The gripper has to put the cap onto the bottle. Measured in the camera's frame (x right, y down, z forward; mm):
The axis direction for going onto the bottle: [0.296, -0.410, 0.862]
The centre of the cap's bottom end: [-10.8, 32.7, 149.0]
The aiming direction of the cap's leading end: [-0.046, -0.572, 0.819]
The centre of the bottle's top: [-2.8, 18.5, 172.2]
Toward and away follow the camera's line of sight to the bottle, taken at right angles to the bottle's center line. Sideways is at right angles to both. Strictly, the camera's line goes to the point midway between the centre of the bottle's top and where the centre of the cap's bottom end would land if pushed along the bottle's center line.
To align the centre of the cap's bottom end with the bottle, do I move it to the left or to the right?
Left
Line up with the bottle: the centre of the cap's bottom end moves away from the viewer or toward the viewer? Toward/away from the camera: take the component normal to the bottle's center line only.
Toward
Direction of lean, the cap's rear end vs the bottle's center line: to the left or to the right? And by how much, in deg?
Right, 22°
